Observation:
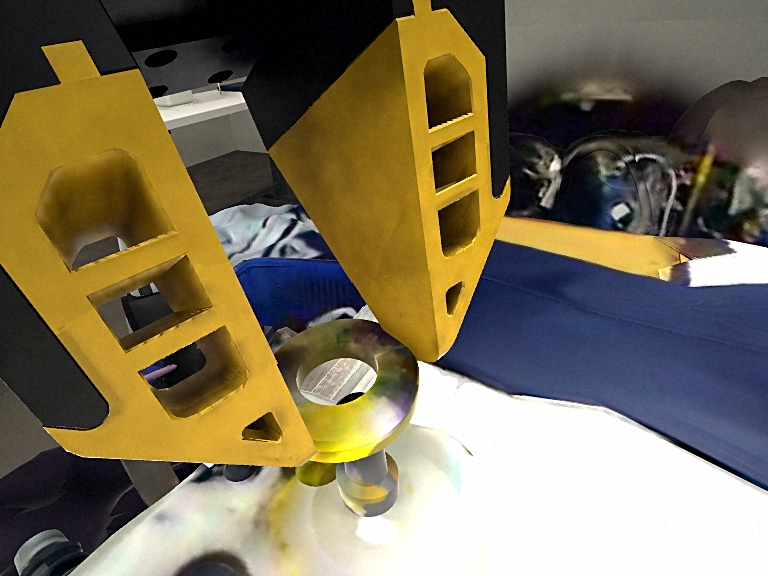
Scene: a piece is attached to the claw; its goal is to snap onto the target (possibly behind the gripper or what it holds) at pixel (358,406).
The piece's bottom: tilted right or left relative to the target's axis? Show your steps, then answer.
Bottom at [342, 387]
10 mm back along its center line: [335, 355]
If it were straight, that would be at [337, 352]
The difference has a component of 2.4 px left
At about 4.81 px/mm, that's 2.4 / 4.81 = 0.5 mm
Its top leans asin(0.5 / 10) = 3° that way, so its bottom points right
Answer: right
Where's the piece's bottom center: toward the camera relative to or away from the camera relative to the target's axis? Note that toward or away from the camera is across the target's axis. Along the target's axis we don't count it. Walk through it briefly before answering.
Bottom at [342, 387], target at [358, 406]
Gap along the axis ≈ 5.4 mm
Pushed straight on, it lands at [344, 405]
Its miss has a component of 3.2 px away from the camera
Scale that way ≈ 3.24 px/mm
Offset = 3.2 / 3.24 = 1.0 mm
Answer: away
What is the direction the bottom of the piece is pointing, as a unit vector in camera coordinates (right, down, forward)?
[0.08, 0.80, 0.59]
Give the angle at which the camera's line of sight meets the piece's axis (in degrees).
42
